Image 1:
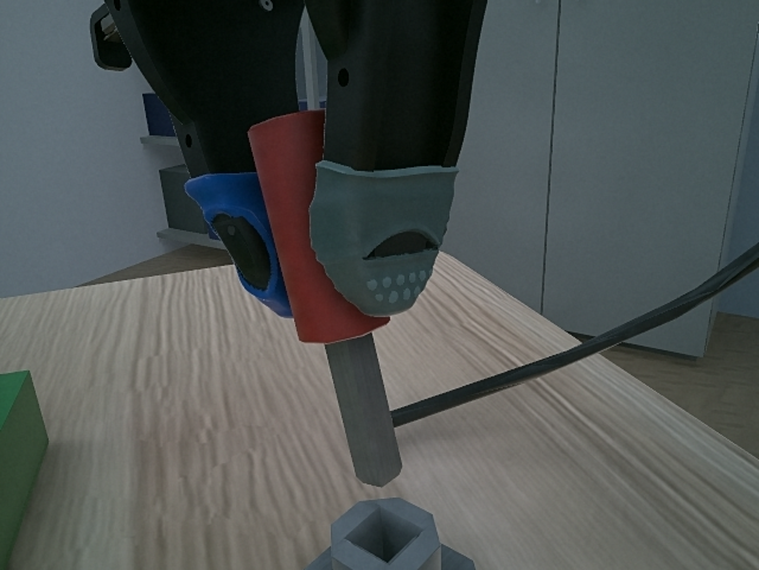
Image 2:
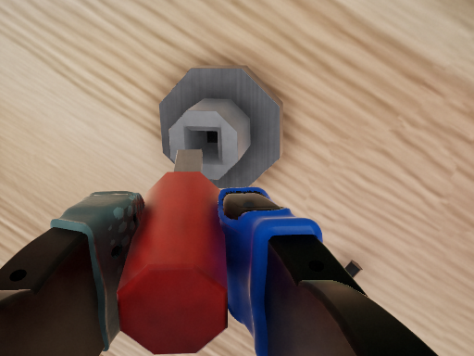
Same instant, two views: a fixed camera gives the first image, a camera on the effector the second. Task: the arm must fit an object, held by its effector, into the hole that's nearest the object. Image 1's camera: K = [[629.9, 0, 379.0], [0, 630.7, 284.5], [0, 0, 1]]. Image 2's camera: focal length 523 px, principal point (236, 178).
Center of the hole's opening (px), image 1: (384, 534)
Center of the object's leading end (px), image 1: (381, 479)
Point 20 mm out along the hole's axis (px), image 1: (380, 460)
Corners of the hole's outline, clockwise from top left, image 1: (346, 538), (380, 508), (421, 530), (388, 563)
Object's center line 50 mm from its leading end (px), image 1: (328, 255)
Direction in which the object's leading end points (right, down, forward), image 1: [0.22, 0.96, 0.15]
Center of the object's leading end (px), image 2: (190, 159)
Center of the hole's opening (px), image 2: (203, 145)
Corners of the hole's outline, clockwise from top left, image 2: (185, 127), (219, 128), (221, 163), (187, 161)
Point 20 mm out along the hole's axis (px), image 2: (184, 163)
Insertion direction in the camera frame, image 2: [0.23, -0.33, 0.92]
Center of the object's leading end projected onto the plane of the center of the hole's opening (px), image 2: (203, 146)
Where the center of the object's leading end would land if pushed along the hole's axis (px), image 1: (383, 533)
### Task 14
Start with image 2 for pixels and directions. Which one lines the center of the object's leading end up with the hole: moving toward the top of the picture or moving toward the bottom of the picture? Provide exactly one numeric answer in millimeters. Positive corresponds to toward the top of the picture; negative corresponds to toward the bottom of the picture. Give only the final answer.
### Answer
0.1
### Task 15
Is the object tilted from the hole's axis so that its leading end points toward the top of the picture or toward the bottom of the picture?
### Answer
Up
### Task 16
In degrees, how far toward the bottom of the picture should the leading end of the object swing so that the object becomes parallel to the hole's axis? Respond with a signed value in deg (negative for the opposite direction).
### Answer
2
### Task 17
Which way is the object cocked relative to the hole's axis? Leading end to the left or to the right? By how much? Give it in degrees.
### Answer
Left, 16 degrees
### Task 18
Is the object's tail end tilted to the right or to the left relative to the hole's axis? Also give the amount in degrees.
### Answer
Right, 16 degrees
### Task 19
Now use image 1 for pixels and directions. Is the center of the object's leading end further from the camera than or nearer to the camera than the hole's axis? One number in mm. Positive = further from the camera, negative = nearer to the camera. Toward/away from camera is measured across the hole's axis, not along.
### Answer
0.3
